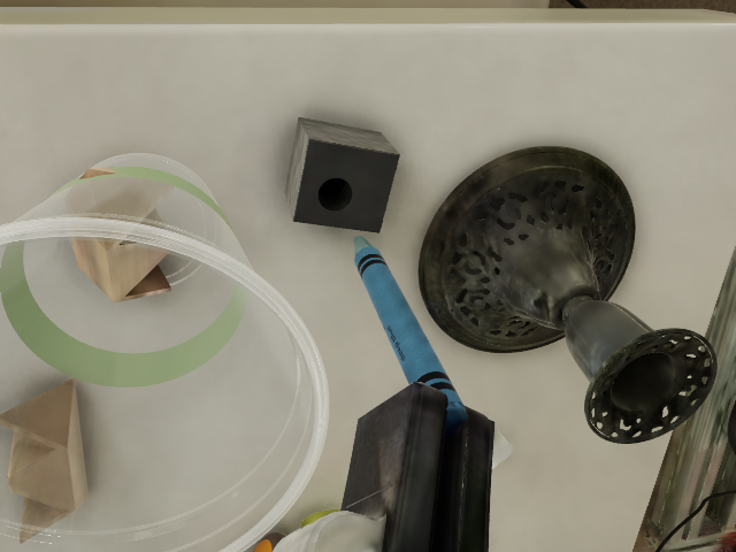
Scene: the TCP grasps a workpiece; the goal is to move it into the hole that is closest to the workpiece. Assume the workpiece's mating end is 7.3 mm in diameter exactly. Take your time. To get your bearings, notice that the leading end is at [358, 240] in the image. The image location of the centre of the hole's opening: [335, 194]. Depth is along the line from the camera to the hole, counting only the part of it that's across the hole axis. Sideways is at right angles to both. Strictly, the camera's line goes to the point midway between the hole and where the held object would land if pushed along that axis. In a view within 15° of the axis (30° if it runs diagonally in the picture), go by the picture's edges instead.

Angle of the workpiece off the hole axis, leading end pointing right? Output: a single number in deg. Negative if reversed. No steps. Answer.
0
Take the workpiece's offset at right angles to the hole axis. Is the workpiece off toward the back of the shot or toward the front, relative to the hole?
Toward the back
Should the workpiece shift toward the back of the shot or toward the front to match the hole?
Toward the front
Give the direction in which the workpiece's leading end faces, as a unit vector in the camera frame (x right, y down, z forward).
[-0.22, -0.47, 0.85]
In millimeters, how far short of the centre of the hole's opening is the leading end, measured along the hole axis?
22.5 mm
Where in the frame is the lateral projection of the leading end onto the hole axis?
[348, 222]
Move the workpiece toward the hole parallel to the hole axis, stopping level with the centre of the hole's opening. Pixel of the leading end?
[344, 211]
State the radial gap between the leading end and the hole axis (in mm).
6.7 mm
